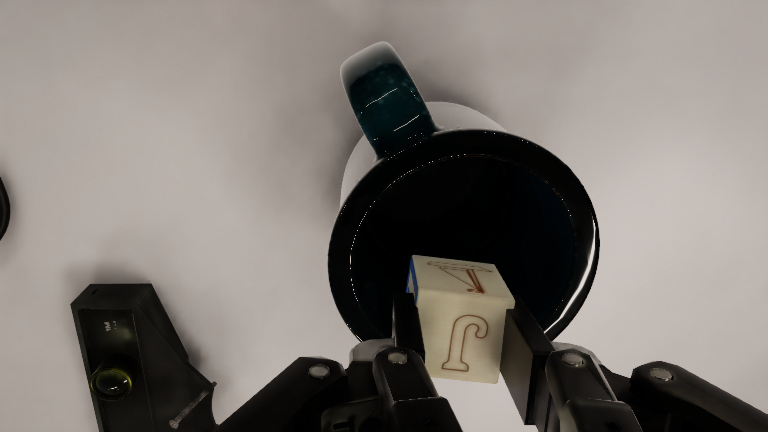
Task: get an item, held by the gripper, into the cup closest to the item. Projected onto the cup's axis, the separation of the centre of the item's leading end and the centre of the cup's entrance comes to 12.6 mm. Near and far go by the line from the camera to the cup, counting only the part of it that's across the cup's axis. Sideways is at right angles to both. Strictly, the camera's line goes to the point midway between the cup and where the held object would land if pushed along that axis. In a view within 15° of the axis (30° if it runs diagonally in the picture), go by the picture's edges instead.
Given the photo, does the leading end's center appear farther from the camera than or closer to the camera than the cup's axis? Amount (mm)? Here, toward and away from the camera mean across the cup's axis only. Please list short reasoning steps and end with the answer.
Leading end at (446, 296), cup at (465, 266)
Gap along the axis ≈ 12.6 mm
Pushed straight in, it lands at (440, 280)
Its miss has a component of 3.8 px farther from the camera
Scale that way ≈ 2.33 px/mm
Offset = 3.8 / 2.33 = 1.6 mm
Answer: 1.6 mm farther
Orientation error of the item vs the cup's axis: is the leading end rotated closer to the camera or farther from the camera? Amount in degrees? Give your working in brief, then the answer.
If it were straight, the item would be seen about 32° from end-on
It's seen about 26° from end-on
Its tail end leans 32 - 26 = 6° closer to the camera, so its leading end points farther from the camera
Answer: 6 degrees farther
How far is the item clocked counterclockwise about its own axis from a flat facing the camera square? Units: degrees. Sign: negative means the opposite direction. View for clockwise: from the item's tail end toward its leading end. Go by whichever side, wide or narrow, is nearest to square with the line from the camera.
-25
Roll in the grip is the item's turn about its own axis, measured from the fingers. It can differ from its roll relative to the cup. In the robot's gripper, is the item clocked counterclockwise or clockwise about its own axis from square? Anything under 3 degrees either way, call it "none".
Clockwise
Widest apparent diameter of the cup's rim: 228 px
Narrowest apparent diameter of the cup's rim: 199 px
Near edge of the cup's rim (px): (427, 165)
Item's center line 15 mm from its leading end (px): (452, 316)
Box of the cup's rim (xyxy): [352, 157, 577, 360]
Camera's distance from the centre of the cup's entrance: 20.2 cm
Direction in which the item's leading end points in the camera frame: [-0.01, -0.28, 0.96]
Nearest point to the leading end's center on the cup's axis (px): (472, 282)
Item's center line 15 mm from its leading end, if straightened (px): (454, 319)
